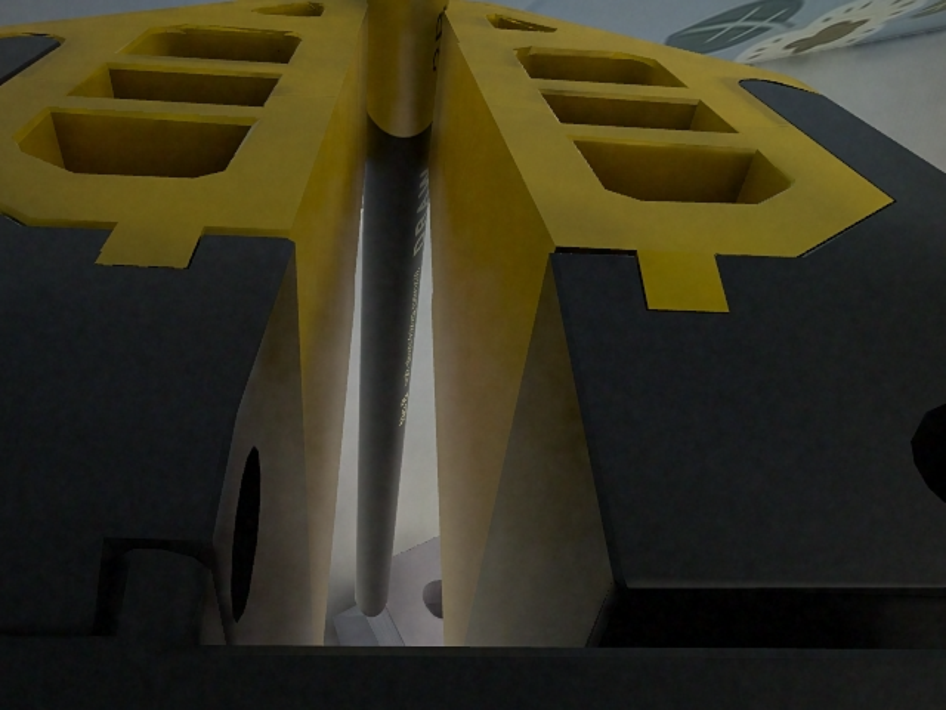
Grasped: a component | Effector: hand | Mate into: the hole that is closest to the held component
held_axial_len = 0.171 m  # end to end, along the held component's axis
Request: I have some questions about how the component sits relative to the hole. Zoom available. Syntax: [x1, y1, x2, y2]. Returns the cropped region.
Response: [240, 400, 550, 710]
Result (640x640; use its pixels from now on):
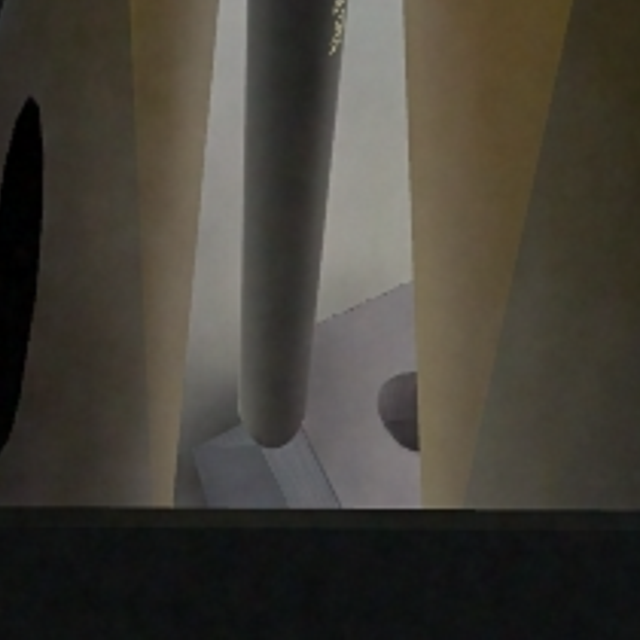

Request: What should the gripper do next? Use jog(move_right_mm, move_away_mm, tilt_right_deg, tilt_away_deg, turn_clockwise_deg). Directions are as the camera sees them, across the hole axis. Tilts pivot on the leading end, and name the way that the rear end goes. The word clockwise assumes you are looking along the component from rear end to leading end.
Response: jog(15.8, 5.3, 0, 0, 0)

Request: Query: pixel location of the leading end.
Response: [272, 414]

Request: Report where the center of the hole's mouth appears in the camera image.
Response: [419, 408]

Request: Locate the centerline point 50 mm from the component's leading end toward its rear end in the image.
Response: [284, 228]

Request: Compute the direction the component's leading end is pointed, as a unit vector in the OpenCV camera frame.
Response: [-0.10, 0.53, 0.84]

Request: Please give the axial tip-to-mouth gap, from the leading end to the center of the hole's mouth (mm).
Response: 8.2 mm

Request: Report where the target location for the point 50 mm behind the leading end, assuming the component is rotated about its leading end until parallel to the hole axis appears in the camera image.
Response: [279, 228]

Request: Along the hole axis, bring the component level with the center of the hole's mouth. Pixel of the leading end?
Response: [271, 438]

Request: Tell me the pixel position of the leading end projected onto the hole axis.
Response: [424, 384]
